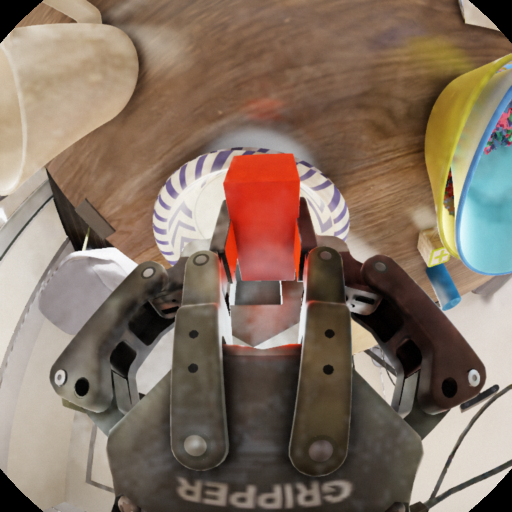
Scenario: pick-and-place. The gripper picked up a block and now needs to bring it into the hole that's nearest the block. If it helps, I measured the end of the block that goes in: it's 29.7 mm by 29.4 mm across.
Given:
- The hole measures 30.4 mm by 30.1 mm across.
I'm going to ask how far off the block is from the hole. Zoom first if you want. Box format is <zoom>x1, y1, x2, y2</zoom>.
<zoom>150, 130, 360, 340</zoom>
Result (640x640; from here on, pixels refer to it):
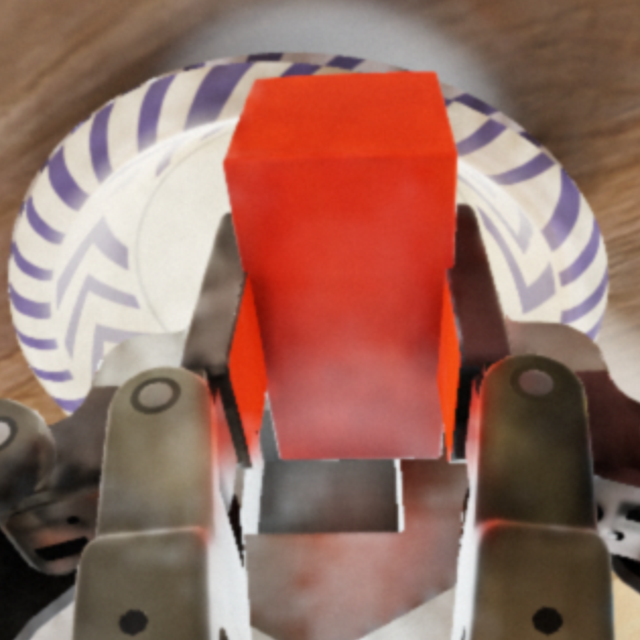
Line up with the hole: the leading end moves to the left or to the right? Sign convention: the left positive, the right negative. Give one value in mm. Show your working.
Leading end at (360, 401), hole at (322, 466)
Gap along the axis ≈ 8.1 mm
Pushed straight in, it lands at (361, 428)
Its miss has a component of 42.2 px to the right
Scale that way ≈ 5.05 px/mm
Offset = 42.2 / 5.05 = 8.4 mm
Answer: 8.4
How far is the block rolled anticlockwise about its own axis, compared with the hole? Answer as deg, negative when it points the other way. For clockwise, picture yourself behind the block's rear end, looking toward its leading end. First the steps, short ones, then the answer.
Across its leading end, its midline runs from (284, 402) to (437, 400)
Matched to the hole, that would run from (284, 404) to (436, 399)
So it's rolled about 2° clockwise
Answer: -2
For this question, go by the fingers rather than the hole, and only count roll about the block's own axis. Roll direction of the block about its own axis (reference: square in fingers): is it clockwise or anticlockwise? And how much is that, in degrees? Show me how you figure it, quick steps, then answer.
Across its leading end, its midline runs from (284, 402) to (437, 400)
Square in the fingers, that would run from (284, 404) to (436, 399)
So it's rolled about 2° clockwise
Answer: 2° clockwise
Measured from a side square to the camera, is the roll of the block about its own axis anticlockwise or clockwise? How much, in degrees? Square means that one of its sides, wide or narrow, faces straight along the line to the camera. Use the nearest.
4° clockwise
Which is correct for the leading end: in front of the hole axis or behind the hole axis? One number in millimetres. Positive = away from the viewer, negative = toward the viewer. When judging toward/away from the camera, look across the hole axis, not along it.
8.9
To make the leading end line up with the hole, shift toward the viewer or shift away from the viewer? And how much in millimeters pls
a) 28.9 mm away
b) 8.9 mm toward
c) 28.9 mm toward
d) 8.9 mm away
b
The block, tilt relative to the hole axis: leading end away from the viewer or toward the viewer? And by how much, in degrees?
1° toward
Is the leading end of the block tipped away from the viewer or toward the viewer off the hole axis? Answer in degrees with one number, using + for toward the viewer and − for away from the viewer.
1
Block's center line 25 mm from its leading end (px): (354, 301)
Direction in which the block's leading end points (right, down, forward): [0.08, 0.70, 0.71]
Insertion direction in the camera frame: [0.07, 0.68, 0.73]
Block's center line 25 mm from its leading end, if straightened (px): (355, 303)
